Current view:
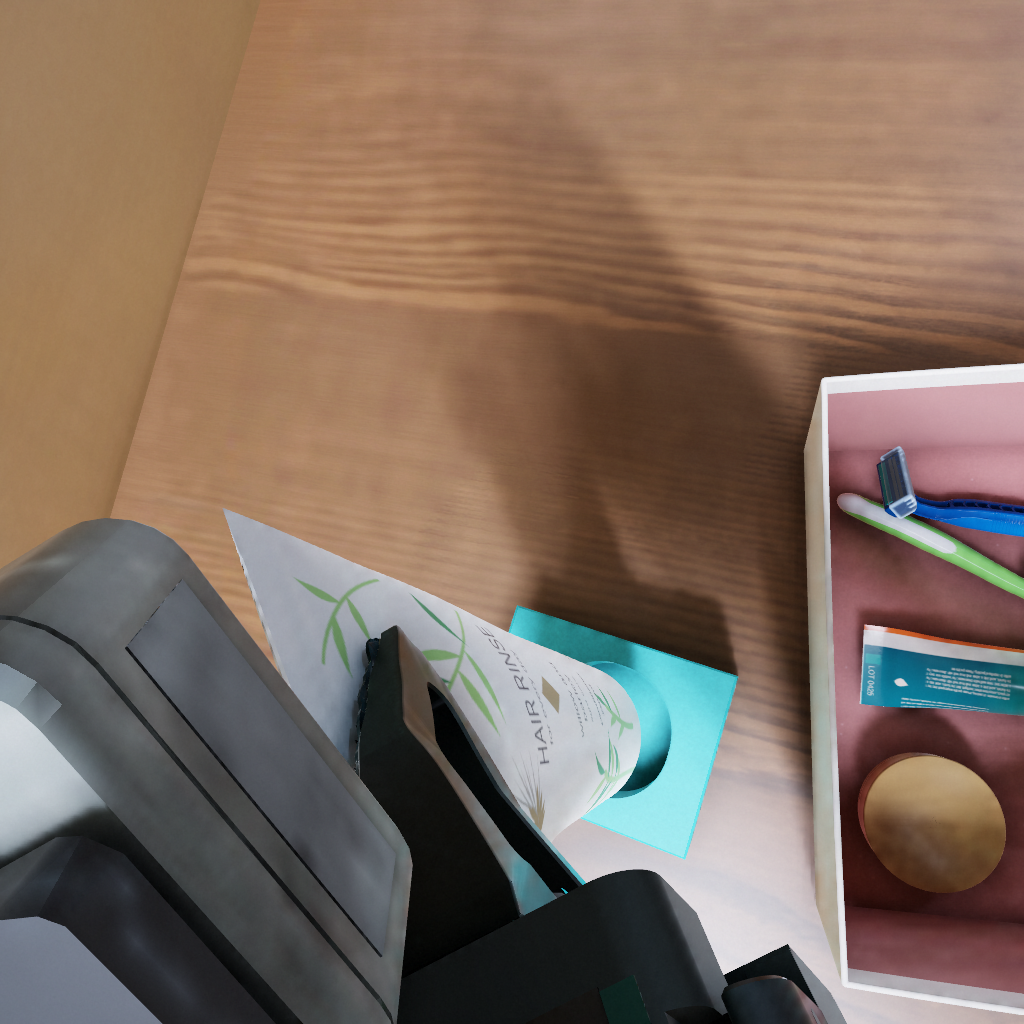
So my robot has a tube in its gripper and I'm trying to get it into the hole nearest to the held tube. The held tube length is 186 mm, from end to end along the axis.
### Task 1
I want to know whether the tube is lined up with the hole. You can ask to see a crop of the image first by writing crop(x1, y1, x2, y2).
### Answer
crop(440, 540, 770, 870)
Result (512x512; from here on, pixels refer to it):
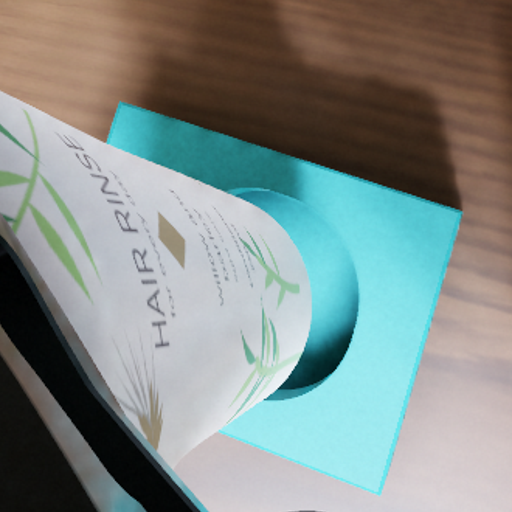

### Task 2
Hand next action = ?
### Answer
Tilt the tube's tail end 2° to the right and 4° toward the bottom of the picture, pivoting on its leading end. Shift the tube 7 mm to the right and 1 mm toward the top of the picture. Then slide it straight in.
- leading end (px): [206, 302]
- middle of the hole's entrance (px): [258, 292]
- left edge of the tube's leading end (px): [105, 300]
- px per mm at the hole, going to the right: 4.0
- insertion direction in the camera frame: [0.26, 0.19, 0.95]
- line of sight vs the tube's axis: 13°
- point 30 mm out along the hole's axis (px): [238, 298]
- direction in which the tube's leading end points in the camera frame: [0.29, 0.26, 0.92]

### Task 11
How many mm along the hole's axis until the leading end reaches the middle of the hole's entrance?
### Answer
Unclear from nearly end-on: roughly 28 to 63 mm. A side view would settle it.
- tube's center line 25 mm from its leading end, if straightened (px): [184, 308]
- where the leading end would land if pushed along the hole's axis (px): [231, 294]
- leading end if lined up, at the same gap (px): [236, 299]
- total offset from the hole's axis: 7 mm
